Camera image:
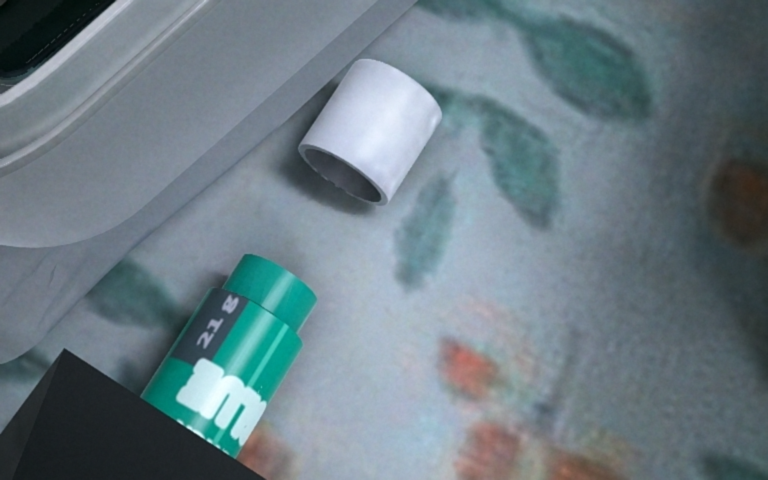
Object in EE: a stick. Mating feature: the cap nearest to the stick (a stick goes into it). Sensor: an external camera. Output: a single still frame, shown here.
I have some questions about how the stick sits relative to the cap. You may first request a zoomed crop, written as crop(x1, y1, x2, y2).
crop(20, 0, 480, 460)
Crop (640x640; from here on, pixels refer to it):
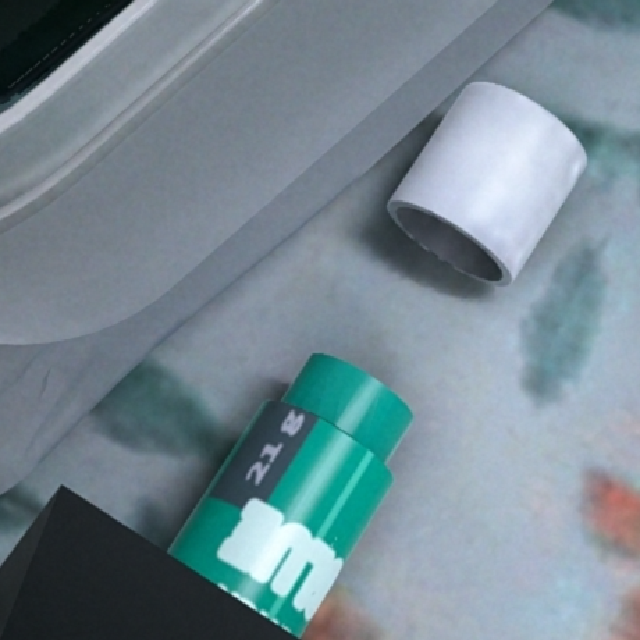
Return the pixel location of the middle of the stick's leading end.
[361, 388]
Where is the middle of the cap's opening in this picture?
[449, 244]
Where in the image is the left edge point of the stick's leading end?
[309, 355]
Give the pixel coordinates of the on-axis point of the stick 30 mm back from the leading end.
[261, 549]
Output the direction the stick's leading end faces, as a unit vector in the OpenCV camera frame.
[0.49, -0.81, 0.32]
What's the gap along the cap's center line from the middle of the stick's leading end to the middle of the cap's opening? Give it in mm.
28.3 mm
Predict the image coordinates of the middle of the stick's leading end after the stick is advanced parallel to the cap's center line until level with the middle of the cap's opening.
[456, 243]
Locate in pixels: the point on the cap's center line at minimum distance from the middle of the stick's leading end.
[355, 387]
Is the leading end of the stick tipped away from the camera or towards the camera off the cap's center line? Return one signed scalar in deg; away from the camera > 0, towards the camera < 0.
+6
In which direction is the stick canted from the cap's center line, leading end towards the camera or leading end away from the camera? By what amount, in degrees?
away, 6°
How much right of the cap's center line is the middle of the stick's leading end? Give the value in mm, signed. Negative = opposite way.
+0.9
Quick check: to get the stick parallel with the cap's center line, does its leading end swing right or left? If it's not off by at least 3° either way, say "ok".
ok
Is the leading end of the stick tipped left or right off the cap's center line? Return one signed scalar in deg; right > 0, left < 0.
-1
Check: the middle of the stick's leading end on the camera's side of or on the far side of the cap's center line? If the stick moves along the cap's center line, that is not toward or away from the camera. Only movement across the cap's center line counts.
camera's side
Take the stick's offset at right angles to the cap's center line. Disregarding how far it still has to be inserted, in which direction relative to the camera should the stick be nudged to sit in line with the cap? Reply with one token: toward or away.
away
